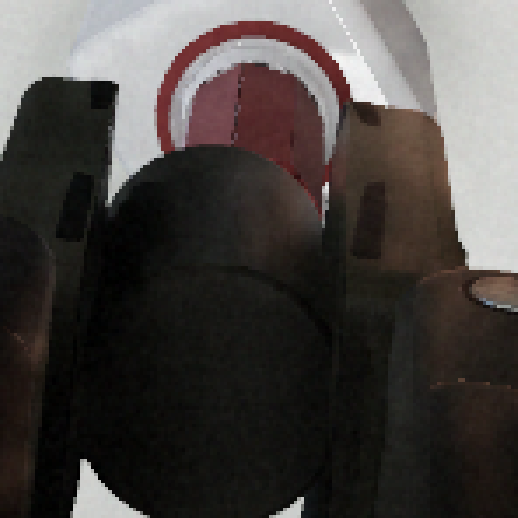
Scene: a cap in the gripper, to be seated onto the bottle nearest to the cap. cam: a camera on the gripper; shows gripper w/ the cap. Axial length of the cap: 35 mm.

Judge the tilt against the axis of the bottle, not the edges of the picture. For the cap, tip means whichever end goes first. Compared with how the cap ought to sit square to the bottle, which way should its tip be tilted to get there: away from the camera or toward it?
Toward it
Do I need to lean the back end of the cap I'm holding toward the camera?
No.
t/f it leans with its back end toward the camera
true
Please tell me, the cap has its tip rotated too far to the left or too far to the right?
Too far to the left.
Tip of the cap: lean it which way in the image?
Right
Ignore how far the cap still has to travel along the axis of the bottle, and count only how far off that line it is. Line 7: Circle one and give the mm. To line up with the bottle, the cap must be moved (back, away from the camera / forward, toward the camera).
Back, away from the camera, 3 mm
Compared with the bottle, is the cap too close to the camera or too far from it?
Too close
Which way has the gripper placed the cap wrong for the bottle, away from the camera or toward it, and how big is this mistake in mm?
Toward the camera, 3 mm.
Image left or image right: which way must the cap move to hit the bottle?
Image right
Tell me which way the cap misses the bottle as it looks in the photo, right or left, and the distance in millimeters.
Left, 2 millimeters
